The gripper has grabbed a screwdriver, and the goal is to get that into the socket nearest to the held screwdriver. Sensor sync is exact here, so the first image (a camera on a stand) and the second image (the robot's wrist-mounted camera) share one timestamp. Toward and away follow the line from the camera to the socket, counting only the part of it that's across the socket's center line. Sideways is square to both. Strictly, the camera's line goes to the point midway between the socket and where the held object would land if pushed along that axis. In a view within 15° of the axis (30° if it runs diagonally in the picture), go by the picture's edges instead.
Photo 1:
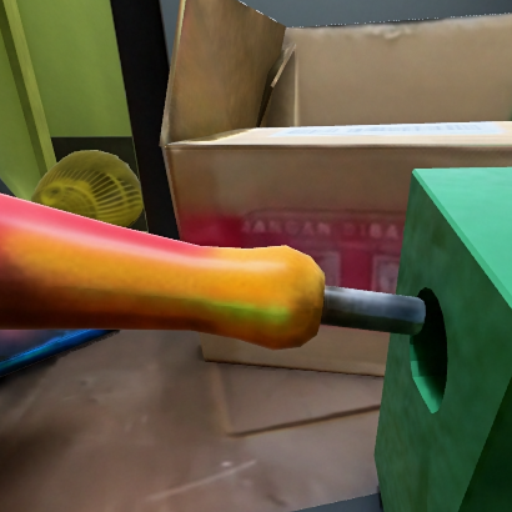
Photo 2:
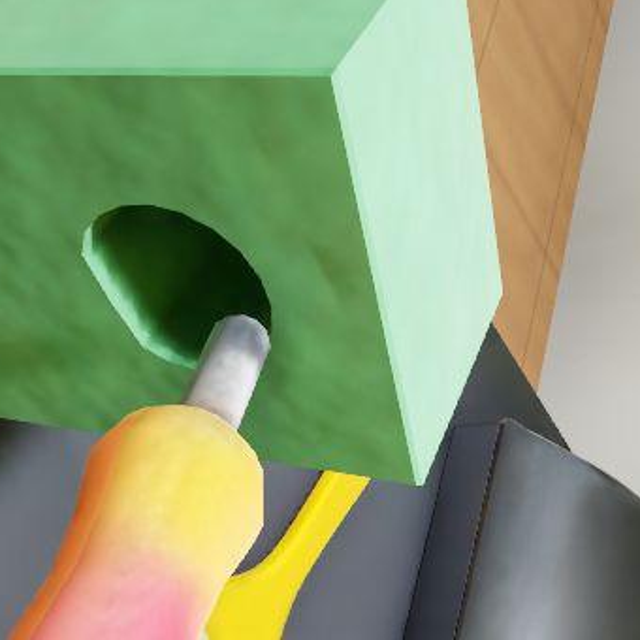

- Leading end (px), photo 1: [419, 316]
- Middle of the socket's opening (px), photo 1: [425, 350]
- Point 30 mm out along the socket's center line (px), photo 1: [258, 355]
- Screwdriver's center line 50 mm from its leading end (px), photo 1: [96, 275]
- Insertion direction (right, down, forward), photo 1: [1.00, -0.03, 0.03]
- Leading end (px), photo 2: [243, 334]
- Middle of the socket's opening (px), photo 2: [174, 291]
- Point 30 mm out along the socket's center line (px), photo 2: [20, 500]
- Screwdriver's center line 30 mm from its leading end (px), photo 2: [143, 561]
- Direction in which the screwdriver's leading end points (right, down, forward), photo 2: [0.23, -0.60, 0.76]
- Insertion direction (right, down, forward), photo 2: [0.38, -0.62, 0.68]
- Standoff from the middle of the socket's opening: 3 mm
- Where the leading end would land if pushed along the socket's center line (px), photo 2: [255, 315]
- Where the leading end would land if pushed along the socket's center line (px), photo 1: [438, 316]
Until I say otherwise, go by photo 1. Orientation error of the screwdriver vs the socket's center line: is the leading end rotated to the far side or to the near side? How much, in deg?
Far side, 4.2°
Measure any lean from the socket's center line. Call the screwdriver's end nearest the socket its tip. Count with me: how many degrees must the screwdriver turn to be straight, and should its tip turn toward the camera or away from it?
4.2 degrees, toward the camera.
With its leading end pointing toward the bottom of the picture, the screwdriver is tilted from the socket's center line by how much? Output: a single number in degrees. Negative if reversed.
8.5
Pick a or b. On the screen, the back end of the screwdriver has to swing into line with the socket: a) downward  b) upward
a
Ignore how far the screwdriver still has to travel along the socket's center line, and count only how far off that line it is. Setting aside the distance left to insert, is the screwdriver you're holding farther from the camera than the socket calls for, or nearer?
Nearer
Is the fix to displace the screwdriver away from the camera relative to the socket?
Yes
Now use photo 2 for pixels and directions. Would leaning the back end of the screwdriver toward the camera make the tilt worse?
Yes
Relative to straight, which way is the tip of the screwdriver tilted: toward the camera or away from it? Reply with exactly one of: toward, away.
away
